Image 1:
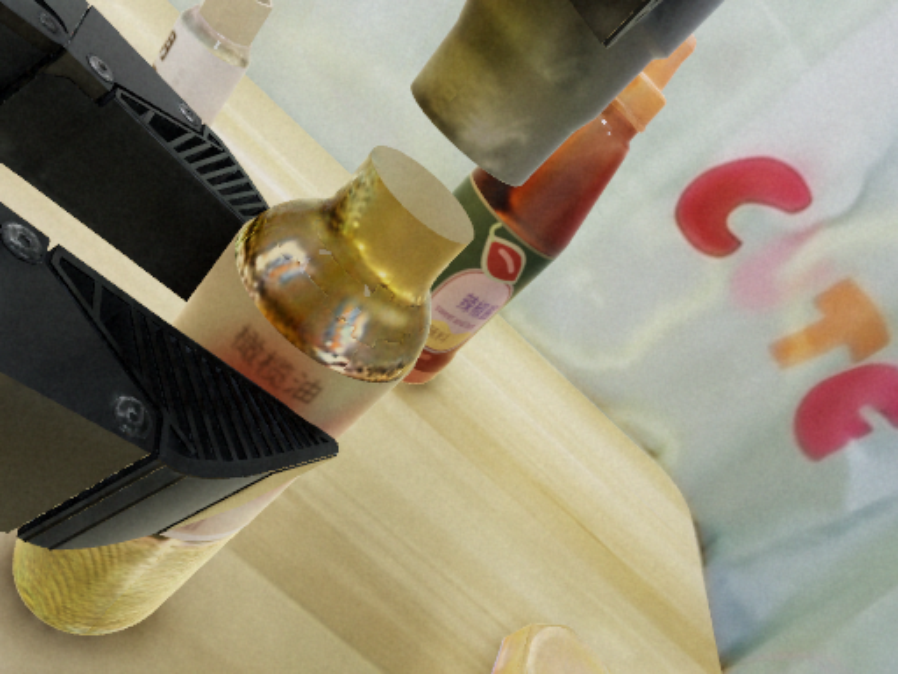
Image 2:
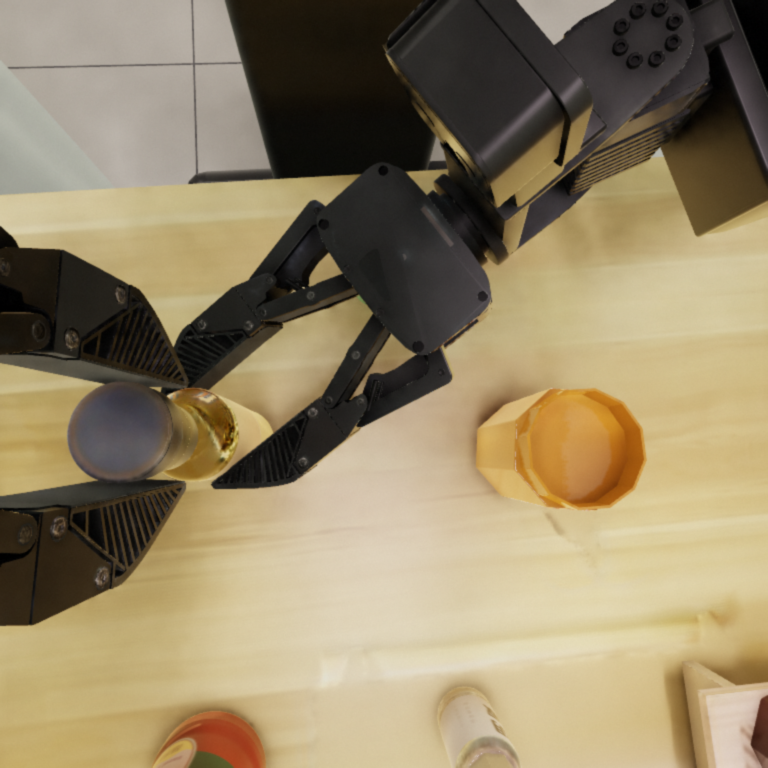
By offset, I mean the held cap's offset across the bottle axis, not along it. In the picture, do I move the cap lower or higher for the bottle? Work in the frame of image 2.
Move it higher in the picture.
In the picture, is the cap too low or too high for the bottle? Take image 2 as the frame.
It's too low in the picture.
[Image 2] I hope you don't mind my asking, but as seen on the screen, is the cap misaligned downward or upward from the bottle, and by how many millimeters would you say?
Downward, 2.6 mm
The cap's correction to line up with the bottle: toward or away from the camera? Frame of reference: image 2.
Away
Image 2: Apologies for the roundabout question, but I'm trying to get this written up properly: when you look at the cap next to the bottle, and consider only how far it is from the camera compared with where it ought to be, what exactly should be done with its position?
Move it farther from the camera
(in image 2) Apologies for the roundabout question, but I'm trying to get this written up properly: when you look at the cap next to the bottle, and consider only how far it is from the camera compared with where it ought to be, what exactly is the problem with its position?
It's too close to the camera
